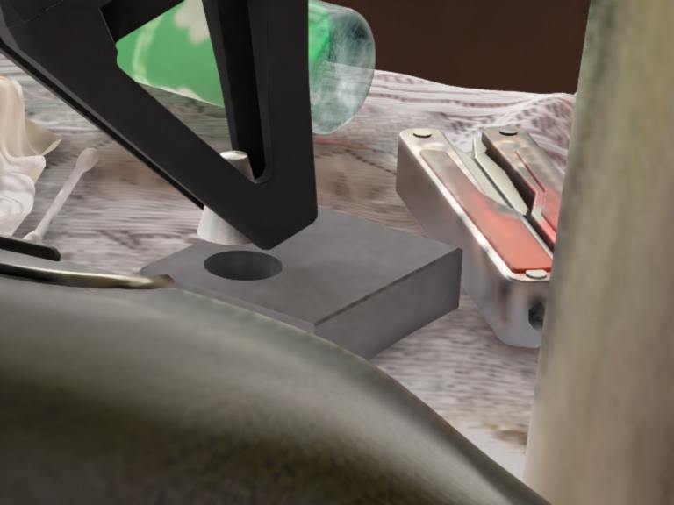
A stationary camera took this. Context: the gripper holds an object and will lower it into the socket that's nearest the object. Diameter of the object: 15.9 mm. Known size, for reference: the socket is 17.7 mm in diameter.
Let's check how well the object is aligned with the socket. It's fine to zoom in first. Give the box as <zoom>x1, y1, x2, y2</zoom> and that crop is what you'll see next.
<zoom>140, 110, 350, 320</zoom>
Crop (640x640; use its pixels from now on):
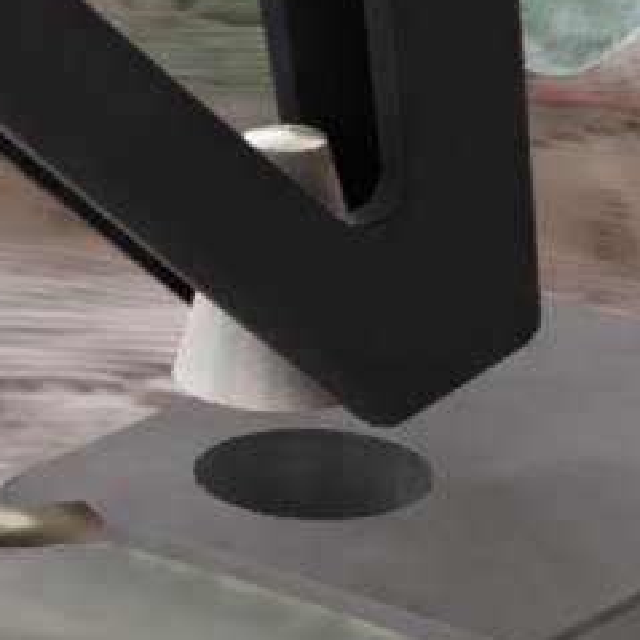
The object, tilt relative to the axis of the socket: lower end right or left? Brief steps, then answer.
Lower end at (283, 375)
10 mm back along its center line: (283, 247)
If it were straight, that would be at (287, 246)
The difference has a component of 4.5 px left
At about 13.91 px/mm, that's 4.5 / 13.91 = 0.3 mm
Its rear end leans asin(0.3 / 10) = 2° that way, so its lower end points right
So: right
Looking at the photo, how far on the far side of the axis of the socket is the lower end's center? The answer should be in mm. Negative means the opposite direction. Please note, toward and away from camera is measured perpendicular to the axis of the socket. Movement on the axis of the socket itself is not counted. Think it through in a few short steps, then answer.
Lower end at (283, 375), socket at (314, 473)
Gap along the axis ≈ 8.4 mm
Pushed straight in, it lands at (279, 481)
Its miss has a component of 9.4 px to the near side
Scale that way ≈ 5.16 px/mm
Offset = 9.4 / 5.16 = 1.8 mm
So: -1.8
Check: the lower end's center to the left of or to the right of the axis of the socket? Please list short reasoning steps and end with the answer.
Lower end at (283, 375), socket at (314, 473)
Gap along the axis ≈ 8.4 mm
Pushed straight in, it lands at (279, 481)
Its miss has a component of 34.7 px left
Scale that way ≈ 13.71 px/mm
Offset = 34.7 / 13.71 = 2.5 mm
So: left
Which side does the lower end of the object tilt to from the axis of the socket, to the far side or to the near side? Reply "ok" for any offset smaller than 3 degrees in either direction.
ok
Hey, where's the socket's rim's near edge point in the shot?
(312, 520)
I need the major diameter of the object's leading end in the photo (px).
221 px
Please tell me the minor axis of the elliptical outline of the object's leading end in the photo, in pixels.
82 px
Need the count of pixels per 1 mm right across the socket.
13.7
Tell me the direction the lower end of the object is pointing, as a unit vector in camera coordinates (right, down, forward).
[-0.02, 0.93, 0.38]
